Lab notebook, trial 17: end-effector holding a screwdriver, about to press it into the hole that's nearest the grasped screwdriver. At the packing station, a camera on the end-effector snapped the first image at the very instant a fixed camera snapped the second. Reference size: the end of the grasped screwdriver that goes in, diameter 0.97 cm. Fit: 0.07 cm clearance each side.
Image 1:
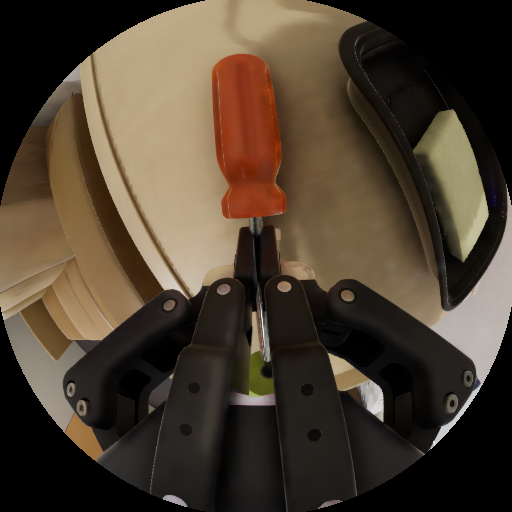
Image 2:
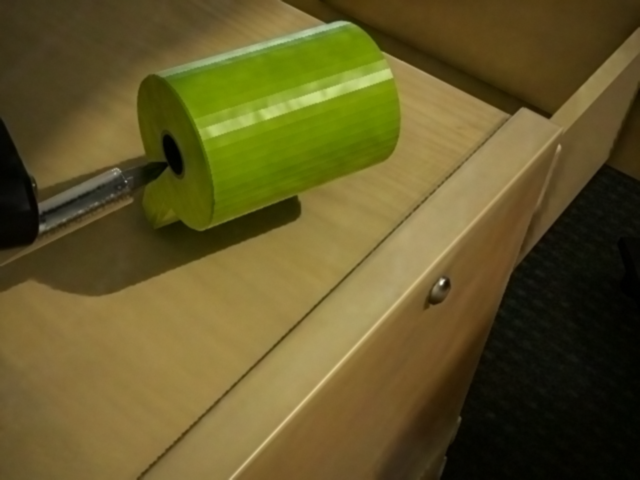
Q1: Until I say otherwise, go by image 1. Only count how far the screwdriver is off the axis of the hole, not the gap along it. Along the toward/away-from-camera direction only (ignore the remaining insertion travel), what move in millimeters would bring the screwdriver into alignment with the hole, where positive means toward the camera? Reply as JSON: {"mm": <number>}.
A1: {"mm": 2.2}
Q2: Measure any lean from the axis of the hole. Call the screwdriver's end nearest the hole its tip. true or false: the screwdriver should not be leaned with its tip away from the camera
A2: false
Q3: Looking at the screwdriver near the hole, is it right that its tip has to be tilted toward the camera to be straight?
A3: No
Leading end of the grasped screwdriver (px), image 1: (269, 367)
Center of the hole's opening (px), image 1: (269, 370)
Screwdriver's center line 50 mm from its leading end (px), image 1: (264, 312)
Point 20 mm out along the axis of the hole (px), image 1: (268, 356)
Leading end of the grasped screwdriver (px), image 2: (167, 163)
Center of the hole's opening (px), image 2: (172, 154)
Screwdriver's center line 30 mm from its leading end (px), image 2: (60, 215)
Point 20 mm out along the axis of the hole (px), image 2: (100, 178)
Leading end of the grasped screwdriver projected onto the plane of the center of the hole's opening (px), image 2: (173, 161)
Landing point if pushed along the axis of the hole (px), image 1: (269, 368)
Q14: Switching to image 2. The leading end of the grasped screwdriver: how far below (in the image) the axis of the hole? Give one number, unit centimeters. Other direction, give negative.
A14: 0.18
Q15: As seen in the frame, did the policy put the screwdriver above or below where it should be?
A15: Below
